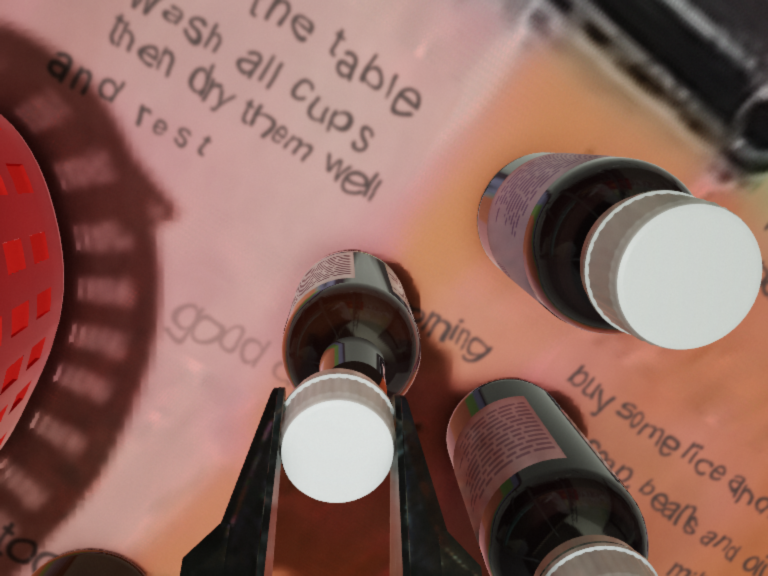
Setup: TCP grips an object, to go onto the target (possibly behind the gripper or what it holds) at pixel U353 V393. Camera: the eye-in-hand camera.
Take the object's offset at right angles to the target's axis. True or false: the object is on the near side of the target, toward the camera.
False
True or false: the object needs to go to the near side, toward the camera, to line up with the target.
True
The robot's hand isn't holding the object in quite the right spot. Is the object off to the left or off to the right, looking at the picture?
It's off to the left.
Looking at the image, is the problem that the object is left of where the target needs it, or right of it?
It's left of it.
